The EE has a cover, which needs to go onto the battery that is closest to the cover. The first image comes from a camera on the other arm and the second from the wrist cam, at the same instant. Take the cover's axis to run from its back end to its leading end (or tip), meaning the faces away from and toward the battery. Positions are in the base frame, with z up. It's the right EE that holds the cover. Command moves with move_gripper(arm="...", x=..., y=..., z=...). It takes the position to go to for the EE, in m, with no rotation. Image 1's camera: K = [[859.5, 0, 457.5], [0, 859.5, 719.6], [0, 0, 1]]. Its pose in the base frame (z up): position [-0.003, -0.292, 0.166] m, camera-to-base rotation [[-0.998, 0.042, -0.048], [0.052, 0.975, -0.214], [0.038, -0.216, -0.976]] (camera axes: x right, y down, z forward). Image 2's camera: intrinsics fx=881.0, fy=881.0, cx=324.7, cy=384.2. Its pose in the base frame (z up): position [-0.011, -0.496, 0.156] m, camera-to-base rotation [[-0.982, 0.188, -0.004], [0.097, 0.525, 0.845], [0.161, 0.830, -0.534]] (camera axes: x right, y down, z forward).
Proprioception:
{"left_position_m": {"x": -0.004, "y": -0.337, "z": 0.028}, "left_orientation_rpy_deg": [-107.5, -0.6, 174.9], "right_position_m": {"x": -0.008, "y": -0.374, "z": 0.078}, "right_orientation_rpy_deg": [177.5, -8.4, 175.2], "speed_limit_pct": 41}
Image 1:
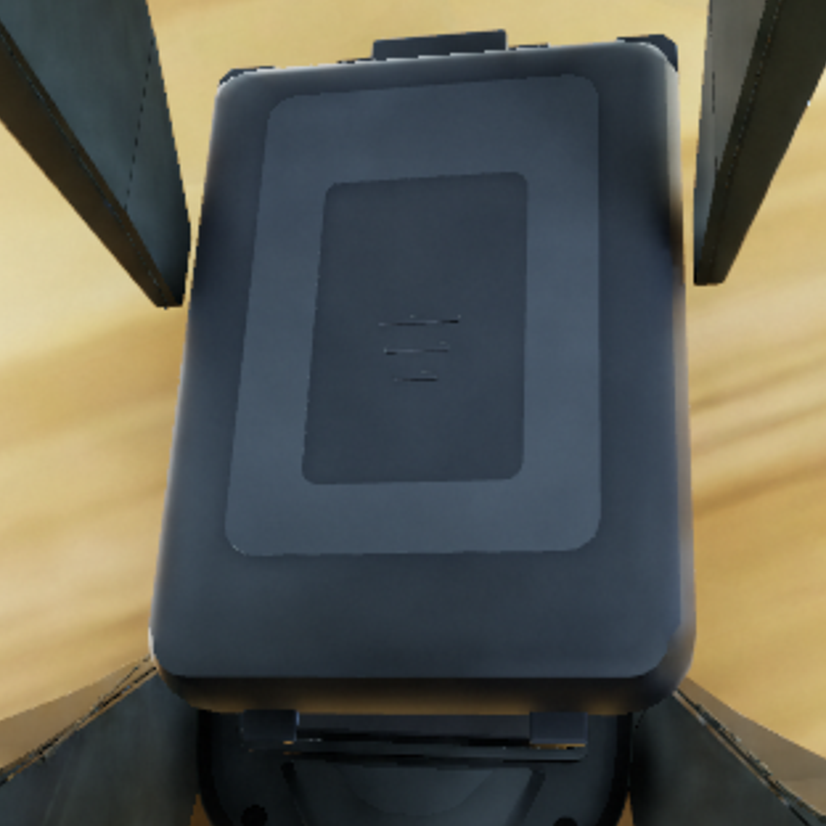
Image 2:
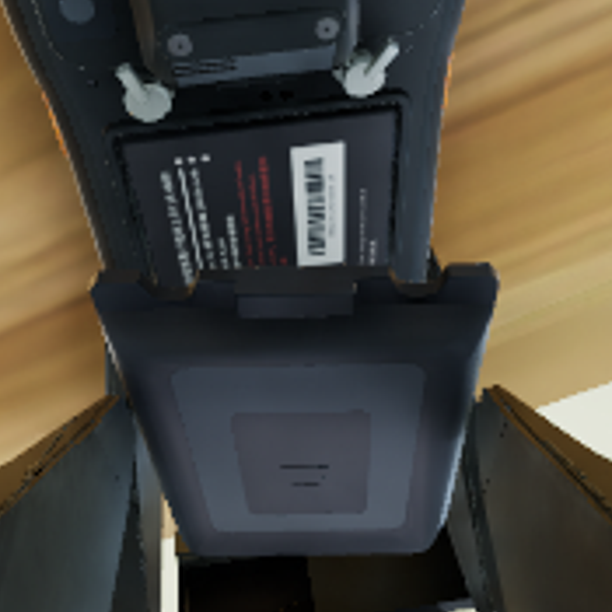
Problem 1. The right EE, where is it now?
{"x": -0.008, "y": -0.374, "z": 0.078}

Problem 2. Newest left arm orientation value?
[-107.5, -0.6, 174.9]

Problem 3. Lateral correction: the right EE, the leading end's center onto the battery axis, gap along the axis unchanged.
move_gripper(arm="right", x=-0.008, y=-0.374, z=0.078)
